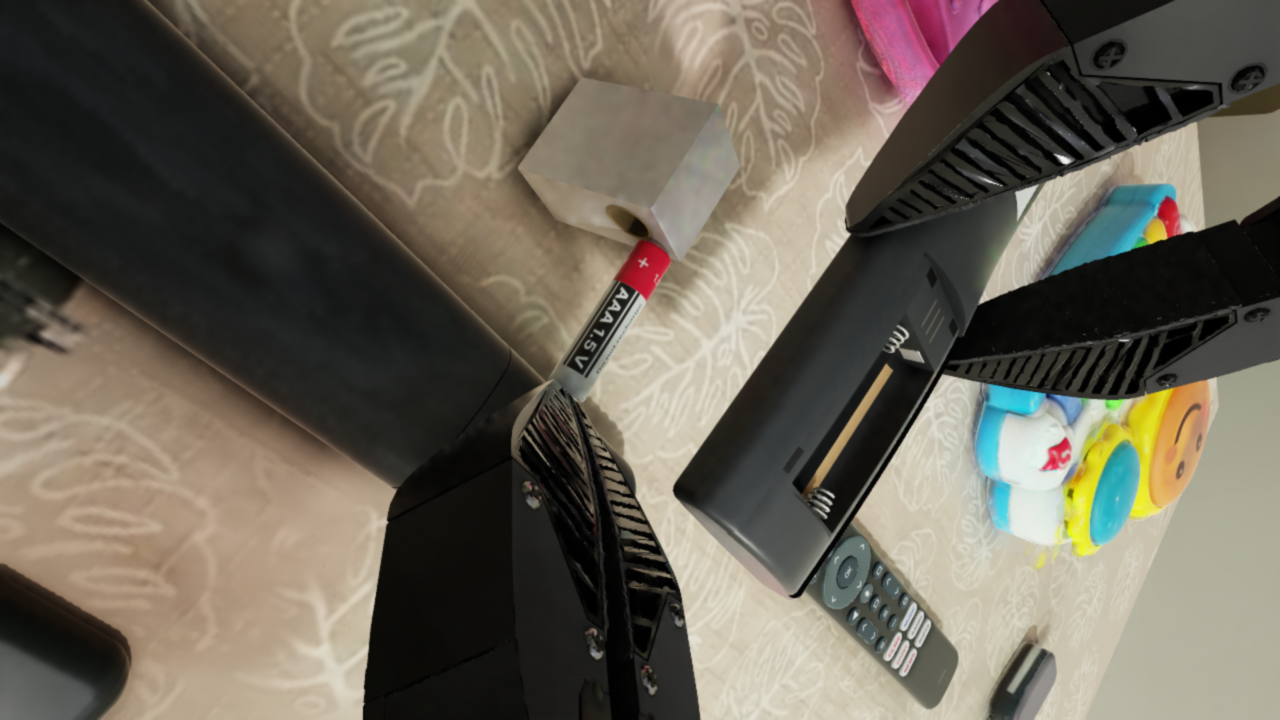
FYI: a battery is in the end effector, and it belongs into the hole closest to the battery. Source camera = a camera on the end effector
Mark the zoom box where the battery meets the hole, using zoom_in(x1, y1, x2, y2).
zoom_in(520, 120, 750, 350)
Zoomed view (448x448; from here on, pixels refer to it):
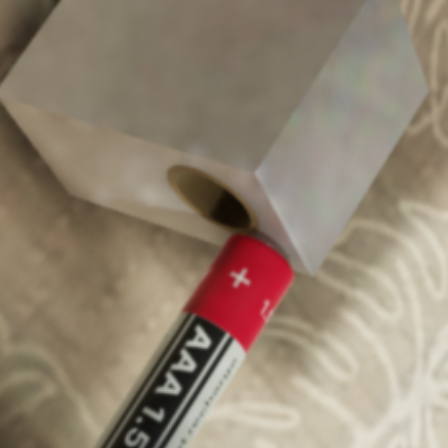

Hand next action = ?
Move the battery 9.3 mm left and 3.0 mm toward the camera. Then guide it straight in.

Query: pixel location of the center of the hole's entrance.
(213, 200)

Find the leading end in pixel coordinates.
(266, 249)

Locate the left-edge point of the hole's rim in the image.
(175, 176)

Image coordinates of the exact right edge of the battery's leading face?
(298, 270)

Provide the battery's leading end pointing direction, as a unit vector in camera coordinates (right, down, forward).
[0.51, -0.83, 0.22]

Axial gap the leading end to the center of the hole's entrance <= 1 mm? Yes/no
yes

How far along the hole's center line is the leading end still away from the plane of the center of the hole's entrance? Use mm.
0.3 mm

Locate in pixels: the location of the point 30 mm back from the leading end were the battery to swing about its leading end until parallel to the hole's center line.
(147, 437)

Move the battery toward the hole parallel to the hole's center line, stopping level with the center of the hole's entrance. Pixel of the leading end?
(268, 247)
